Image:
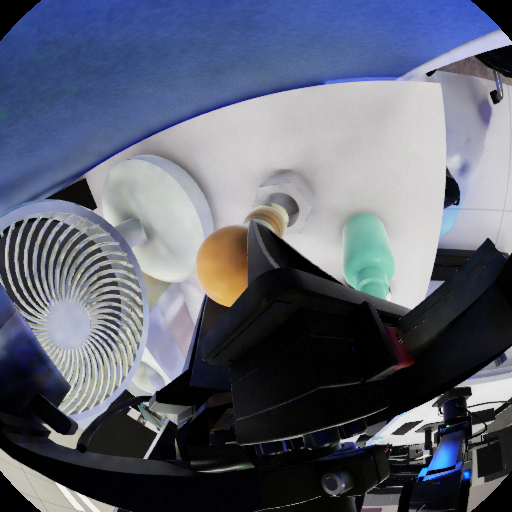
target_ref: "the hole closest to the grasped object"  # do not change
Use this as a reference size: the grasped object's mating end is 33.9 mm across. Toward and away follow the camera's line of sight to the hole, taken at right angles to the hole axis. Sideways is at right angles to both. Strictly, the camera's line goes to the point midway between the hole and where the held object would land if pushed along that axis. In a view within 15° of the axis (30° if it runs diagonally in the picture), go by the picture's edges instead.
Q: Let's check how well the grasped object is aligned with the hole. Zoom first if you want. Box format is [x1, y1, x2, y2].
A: [160, 150, 350, 340]
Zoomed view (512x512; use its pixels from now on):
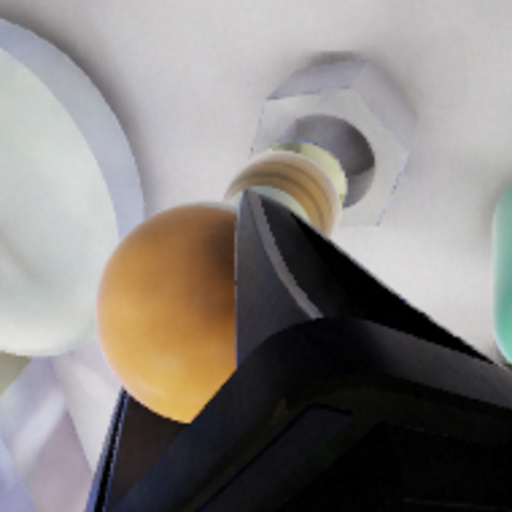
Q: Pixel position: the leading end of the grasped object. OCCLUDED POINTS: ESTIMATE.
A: [299, 185]
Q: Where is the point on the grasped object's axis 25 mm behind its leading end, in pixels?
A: [279, 212]
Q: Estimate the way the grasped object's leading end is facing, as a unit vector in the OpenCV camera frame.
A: [0.29, -0.45, 0.85]
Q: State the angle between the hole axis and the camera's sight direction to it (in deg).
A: 27 deg
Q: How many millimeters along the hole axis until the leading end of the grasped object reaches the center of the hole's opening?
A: 12.3 mm
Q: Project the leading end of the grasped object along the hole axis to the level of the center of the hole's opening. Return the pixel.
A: [309, 169]
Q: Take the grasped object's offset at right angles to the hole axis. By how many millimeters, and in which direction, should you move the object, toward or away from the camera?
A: 4.6 mm toward the camera
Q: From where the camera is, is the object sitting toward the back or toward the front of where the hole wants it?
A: back
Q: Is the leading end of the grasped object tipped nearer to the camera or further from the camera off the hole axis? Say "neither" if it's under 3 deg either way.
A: Further
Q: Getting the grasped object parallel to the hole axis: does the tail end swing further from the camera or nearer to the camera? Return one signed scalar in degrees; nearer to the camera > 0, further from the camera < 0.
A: -7
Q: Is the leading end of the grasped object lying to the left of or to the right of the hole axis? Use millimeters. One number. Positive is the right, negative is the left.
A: -3.2
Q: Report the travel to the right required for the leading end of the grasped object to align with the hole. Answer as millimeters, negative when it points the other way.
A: 3.2
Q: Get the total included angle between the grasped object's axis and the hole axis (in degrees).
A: 7 deg
